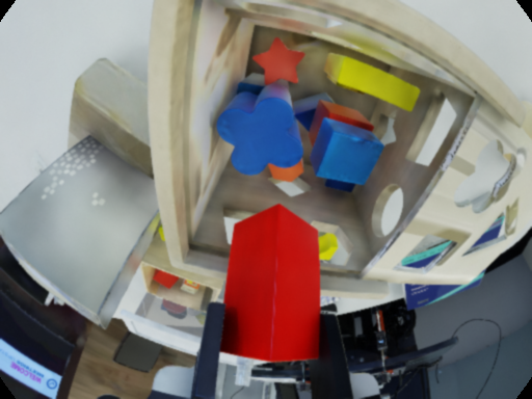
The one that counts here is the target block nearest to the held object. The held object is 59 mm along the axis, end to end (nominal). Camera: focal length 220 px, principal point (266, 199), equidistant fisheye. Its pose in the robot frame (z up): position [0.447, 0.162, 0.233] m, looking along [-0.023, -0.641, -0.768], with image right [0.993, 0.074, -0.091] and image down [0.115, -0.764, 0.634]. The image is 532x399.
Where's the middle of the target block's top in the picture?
(285, 168)
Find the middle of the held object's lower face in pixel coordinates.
(276, 226)
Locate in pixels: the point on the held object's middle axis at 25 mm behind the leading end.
(272, 277)
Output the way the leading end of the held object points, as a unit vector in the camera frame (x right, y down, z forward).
[0.08, -0.80, 0.59]
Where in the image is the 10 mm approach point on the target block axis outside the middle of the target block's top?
(285, 175)
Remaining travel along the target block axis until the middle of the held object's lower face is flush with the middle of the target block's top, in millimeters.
67 mm
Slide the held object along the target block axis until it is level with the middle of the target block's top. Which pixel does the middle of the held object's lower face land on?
(281, 158)
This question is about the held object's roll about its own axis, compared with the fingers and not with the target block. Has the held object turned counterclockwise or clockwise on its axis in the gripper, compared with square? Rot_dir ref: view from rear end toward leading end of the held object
Clockwise
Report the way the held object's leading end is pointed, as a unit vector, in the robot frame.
[-0.03, 0.24, -0.97]
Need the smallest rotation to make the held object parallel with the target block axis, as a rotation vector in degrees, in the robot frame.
[-14, -2, 0]
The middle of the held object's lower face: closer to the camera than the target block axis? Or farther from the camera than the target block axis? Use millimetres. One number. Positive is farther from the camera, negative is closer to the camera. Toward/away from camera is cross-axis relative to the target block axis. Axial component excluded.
-8
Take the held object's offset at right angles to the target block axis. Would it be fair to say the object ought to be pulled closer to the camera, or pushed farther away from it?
pushed
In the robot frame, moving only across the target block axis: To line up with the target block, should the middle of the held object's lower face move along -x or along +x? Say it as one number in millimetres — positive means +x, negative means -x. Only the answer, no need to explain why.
4
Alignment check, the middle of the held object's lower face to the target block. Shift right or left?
Right
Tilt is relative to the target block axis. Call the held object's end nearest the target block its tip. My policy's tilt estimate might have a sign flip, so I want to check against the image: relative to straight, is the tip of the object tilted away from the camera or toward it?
The tip is tilted toward the camera.
